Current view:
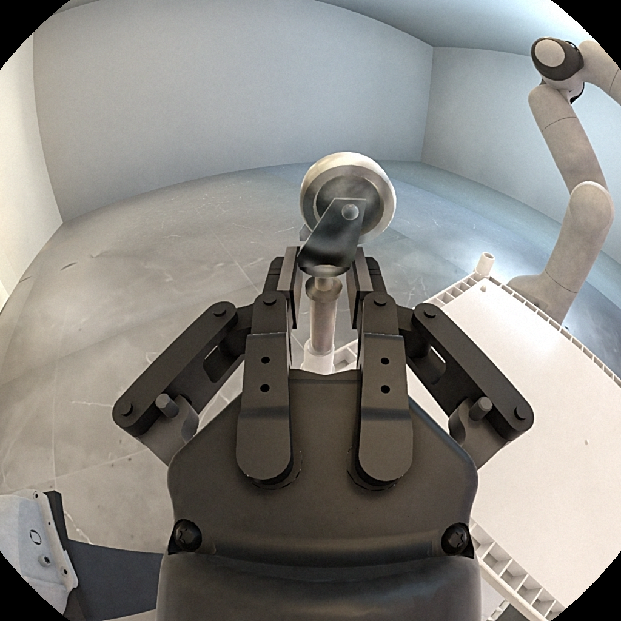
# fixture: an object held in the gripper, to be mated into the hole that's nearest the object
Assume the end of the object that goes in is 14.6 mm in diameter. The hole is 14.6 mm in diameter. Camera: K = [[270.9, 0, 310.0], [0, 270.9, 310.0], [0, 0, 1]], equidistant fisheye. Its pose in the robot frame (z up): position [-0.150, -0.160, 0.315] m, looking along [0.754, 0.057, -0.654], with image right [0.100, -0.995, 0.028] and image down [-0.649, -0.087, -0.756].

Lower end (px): (322, 345)
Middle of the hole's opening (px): (319, 345)
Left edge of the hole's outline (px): (308, 344)
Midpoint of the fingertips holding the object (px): (324, 269)
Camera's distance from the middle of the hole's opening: 18.1 cm
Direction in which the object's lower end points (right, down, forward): [0.00, 0.67, 0.74]
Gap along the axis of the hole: 0.002 m
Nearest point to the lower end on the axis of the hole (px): (319, 343)
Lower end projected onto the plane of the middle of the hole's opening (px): (321, 347)

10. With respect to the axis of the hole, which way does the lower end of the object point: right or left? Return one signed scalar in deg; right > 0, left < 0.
1

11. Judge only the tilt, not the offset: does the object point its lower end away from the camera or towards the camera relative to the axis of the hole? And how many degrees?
Away, 7°

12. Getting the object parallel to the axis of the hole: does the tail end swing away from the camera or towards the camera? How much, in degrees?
Away, 7°

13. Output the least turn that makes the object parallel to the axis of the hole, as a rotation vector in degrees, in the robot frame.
[1, 7, 0]

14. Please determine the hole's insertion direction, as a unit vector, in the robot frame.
[0.00, 0.00, -1.00]

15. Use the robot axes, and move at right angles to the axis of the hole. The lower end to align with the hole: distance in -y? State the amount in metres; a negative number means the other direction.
-0.002

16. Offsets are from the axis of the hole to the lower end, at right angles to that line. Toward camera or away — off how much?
2 mm toward the camera.

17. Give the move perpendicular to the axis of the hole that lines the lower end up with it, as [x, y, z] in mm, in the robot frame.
[1.6, 1.6, 0.0]
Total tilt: 7°
